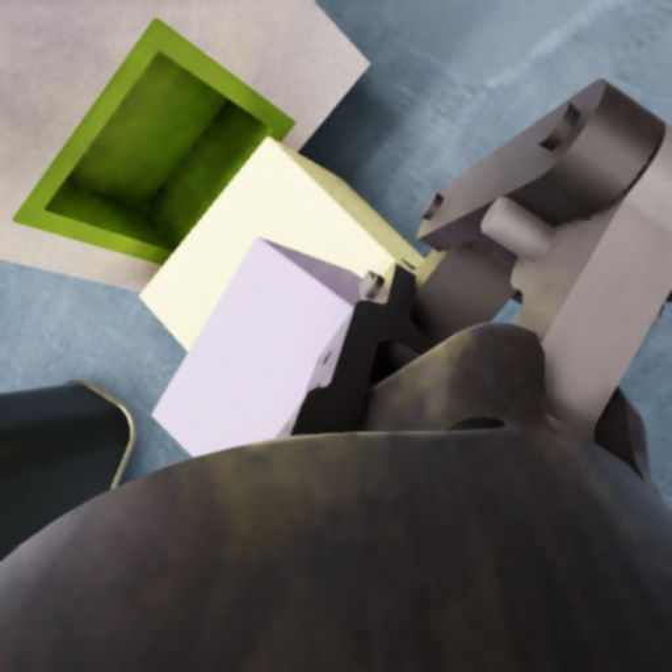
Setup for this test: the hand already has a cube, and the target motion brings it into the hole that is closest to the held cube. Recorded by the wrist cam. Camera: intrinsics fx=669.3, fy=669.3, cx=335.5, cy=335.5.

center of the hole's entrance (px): [168, 166]
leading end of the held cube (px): [260, 335]
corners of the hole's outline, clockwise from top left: [158, 50], [274, 130], [175, 252], [43, 209]
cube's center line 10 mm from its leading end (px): [286, 357]
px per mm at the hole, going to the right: 3.2
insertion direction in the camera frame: [-0.59, -0.70, 0.40]
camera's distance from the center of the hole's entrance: 21.9 cm
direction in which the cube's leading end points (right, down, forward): [-0.73, -0.56, 0.40]
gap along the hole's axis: 67.3 mm
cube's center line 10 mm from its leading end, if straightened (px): [281, 362]
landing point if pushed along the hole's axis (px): [139, 180]
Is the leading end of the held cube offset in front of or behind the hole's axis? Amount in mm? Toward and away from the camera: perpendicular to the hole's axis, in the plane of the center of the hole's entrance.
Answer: 2.9 mm in front
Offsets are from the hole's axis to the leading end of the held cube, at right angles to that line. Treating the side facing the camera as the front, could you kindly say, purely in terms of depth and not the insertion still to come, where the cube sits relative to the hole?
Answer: In front of it
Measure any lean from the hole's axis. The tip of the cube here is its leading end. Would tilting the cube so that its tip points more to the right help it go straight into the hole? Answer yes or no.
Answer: yes
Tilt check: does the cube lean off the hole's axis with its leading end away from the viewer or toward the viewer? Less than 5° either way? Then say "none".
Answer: none
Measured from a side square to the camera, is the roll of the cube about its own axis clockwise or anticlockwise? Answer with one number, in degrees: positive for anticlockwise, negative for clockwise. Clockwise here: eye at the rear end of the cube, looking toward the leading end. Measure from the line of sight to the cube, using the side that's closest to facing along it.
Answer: 17
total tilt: 11°
